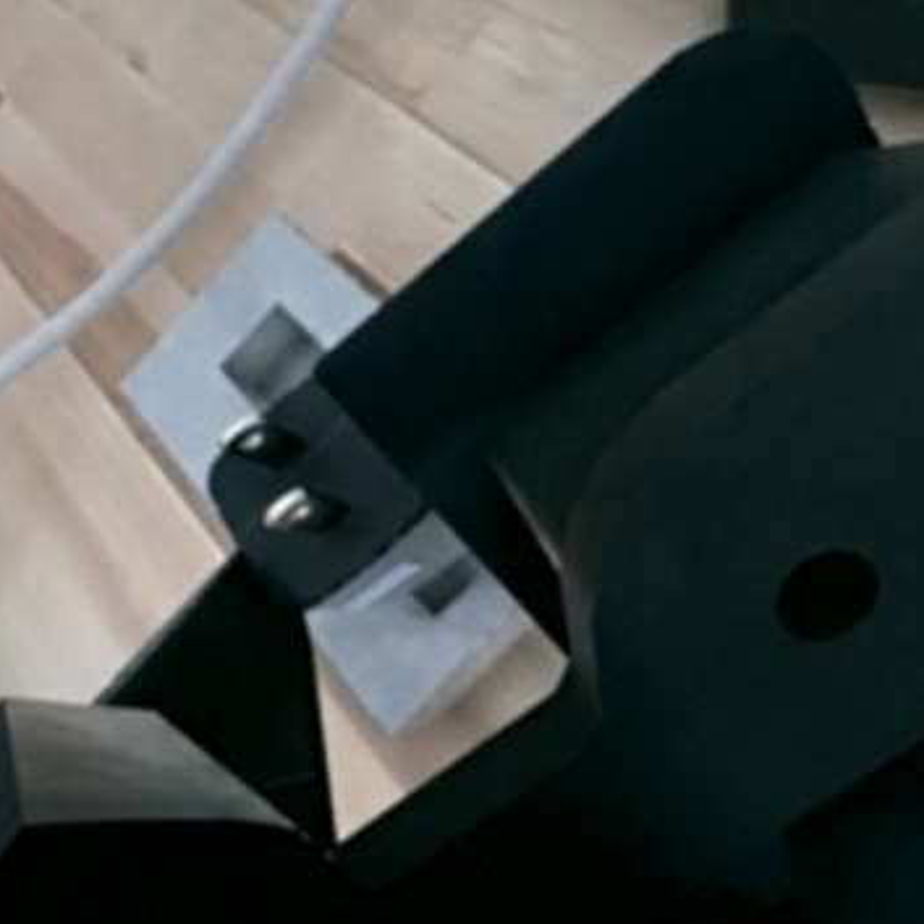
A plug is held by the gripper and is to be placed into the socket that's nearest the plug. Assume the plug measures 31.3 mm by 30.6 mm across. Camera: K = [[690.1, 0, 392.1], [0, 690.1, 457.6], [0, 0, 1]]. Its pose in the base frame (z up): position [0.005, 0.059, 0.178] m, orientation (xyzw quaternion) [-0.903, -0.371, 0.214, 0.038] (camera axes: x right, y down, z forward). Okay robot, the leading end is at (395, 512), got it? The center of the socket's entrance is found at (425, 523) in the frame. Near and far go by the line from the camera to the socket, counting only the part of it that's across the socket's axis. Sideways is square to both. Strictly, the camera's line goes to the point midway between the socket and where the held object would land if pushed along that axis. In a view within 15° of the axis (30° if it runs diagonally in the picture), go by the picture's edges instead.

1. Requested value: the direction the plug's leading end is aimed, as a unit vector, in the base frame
[-0.06, 0.02, -1.00]

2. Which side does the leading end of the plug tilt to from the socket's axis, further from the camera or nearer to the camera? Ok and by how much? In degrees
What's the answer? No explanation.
further, 2.6°

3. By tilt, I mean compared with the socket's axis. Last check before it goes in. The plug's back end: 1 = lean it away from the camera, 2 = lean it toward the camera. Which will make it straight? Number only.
1

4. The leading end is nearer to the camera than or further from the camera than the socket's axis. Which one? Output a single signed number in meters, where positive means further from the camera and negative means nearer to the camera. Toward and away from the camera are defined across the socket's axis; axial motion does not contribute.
0.0022

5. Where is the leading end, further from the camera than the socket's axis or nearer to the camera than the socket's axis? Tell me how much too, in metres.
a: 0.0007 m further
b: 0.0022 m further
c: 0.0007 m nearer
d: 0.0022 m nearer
b

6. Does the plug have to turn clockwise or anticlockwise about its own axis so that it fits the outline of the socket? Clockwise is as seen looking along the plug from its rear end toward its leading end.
anticlockwise

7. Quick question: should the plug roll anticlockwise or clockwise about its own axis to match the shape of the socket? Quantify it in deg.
anticlockwise, 8.1°

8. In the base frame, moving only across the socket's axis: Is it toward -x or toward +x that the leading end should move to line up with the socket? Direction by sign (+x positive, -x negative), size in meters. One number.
0.0018

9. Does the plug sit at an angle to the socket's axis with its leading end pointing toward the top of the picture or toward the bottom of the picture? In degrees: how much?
up, 2.0°

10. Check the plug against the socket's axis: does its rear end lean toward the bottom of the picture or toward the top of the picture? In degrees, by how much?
down, 2.0°

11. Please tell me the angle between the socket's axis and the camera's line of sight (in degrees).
20.1°

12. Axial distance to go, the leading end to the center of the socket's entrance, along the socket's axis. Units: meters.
0.0130 m

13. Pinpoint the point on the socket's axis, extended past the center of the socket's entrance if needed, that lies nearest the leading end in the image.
(405, 513)

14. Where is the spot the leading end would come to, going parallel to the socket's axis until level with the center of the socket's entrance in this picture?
(416, 521)
